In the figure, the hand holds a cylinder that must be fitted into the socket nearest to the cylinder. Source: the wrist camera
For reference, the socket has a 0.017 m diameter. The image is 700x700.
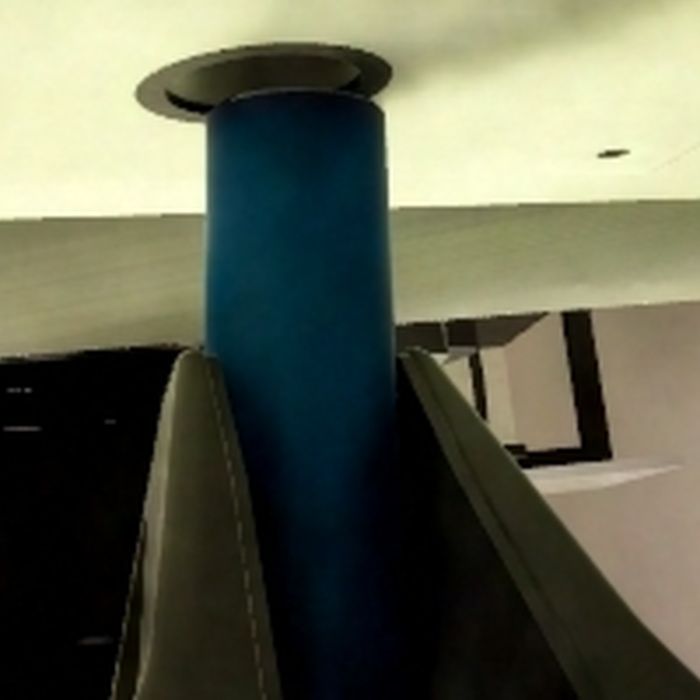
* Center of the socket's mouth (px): (264, 87)
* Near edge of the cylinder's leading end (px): (294, 85)
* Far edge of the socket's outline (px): (268, 115)
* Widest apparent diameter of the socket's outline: 198 px
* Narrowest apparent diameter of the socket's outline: 61 px
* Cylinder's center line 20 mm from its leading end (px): (299, 341)
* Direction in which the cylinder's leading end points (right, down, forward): [-0.03, -0.93, 0.37]
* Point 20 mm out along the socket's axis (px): (284, 319)
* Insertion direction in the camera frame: [-0.10, -0.93, 0.35]
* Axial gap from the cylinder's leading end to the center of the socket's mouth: 1.4 mm
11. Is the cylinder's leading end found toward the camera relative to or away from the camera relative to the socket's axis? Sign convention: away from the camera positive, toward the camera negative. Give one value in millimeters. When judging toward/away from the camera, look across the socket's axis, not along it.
4.0
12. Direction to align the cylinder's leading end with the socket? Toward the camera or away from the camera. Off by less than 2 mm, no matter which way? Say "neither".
Toward
